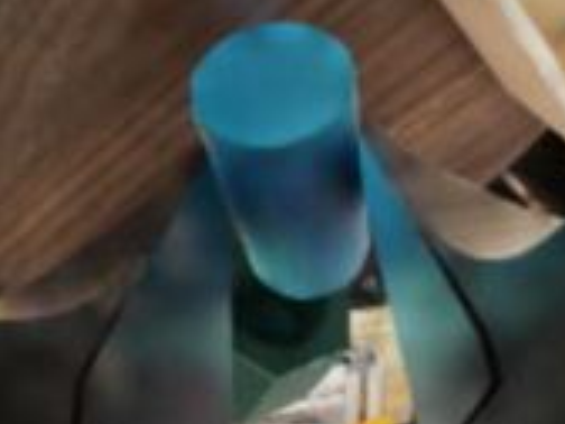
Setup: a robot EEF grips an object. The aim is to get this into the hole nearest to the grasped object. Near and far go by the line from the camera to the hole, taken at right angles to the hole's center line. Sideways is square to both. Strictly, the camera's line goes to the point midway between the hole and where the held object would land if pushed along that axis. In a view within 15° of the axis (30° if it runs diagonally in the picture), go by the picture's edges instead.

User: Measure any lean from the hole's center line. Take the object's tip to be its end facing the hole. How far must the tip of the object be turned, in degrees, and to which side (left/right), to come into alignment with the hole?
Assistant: 19.4 degrees, left
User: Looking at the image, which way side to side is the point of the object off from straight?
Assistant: Right
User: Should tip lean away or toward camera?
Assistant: toward
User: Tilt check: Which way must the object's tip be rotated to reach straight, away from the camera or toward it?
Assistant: The tip must be rotated 14.3° toward the camera.
